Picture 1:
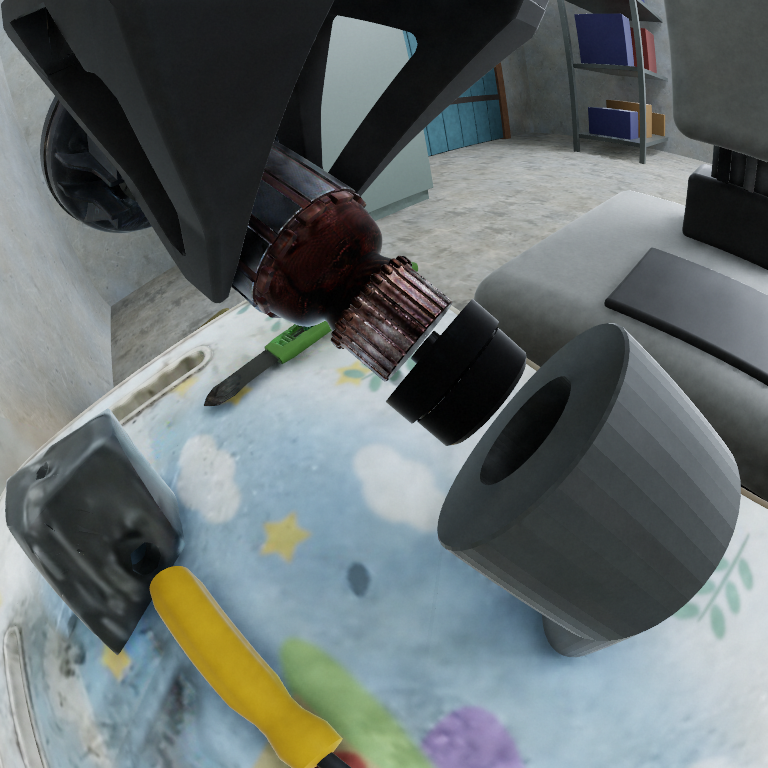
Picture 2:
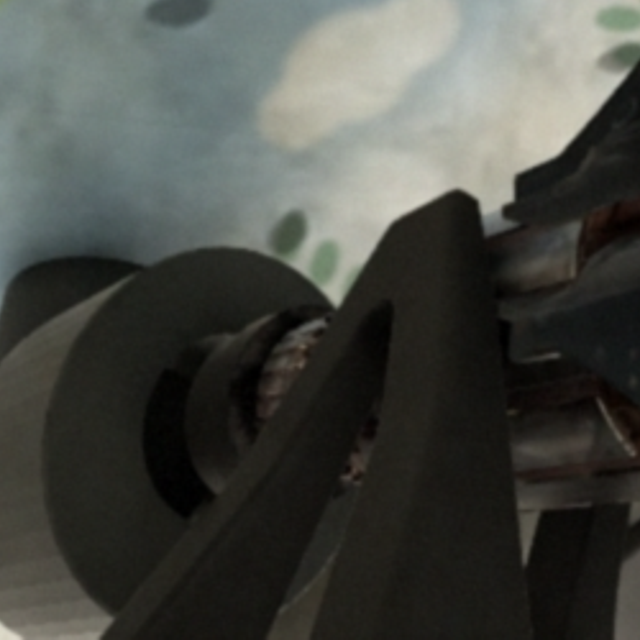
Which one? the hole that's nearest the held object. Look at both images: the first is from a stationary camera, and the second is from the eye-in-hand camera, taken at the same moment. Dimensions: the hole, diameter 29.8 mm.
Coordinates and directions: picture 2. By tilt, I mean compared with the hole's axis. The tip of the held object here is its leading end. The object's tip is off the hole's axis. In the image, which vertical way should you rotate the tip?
Down
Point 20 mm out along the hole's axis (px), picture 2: (287, 405)
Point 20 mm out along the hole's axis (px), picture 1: (453, 372)
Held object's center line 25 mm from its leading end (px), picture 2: (340, 394)
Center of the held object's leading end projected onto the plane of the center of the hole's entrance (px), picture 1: (523, 430)
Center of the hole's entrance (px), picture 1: (523, 429)
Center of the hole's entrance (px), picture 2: (226, 425)
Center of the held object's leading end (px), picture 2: (256, 414)
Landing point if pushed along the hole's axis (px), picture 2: (226, 423)
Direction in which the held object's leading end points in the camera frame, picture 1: [0.76, 0.65, -0.05]
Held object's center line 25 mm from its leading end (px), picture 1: (400, 326)
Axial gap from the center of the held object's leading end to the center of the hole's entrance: 10.1 mm
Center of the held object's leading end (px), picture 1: (488, 401)

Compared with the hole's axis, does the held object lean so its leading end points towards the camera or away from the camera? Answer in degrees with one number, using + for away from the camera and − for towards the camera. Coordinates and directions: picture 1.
1

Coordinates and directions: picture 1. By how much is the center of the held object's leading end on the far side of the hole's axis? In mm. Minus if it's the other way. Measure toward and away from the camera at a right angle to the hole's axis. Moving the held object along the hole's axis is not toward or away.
0.1
